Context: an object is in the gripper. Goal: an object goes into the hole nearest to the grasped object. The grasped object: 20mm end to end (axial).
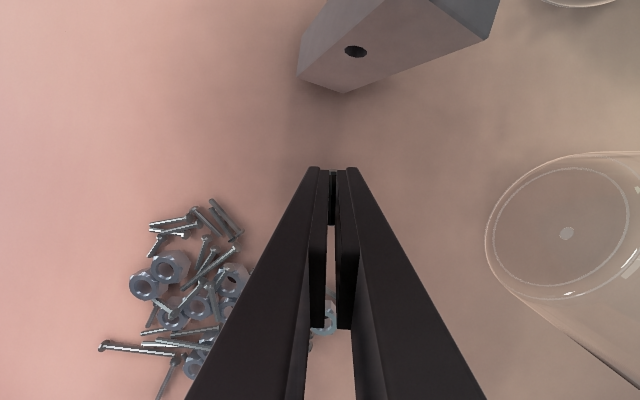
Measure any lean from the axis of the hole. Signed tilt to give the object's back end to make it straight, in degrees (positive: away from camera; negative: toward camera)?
+10°
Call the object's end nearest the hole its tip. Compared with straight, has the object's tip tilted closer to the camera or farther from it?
Farther from the camera.
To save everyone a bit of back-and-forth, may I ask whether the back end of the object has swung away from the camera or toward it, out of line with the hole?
Toward
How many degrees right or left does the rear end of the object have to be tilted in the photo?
10° left.
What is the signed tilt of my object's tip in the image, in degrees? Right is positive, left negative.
-10°
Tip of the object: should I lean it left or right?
Right.
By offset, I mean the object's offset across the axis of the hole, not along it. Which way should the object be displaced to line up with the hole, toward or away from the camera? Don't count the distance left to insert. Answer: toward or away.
toward
